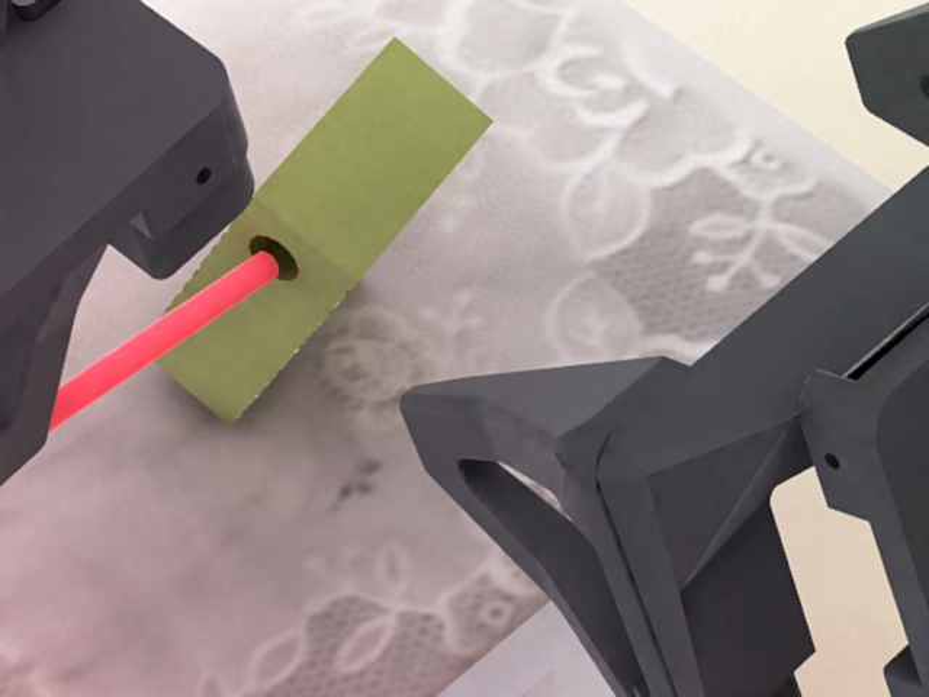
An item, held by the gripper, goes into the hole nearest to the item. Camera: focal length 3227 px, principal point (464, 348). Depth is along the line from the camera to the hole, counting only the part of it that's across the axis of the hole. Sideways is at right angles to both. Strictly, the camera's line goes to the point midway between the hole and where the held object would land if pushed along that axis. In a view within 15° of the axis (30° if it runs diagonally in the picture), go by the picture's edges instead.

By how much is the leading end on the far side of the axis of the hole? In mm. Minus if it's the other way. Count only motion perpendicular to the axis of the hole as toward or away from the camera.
-0.4
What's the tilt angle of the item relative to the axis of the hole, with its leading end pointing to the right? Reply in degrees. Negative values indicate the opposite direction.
13.0
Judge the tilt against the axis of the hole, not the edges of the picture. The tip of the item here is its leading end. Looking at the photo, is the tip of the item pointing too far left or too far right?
It's pointing too far right.
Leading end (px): (270, 262)
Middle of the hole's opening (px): (273, 258)
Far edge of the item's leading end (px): (265, 268)
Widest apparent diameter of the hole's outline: 60 px
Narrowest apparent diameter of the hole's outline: 31 px
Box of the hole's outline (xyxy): [249, 235, 298, 281]
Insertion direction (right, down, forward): [0.53, -0.66, 0.53]
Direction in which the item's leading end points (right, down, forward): [0.70, -0.51, 0.50]
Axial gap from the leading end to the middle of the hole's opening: 1.3 mm
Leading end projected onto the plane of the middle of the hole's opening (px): (274, 257)
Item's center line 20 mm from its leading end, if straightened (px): (198, 345)
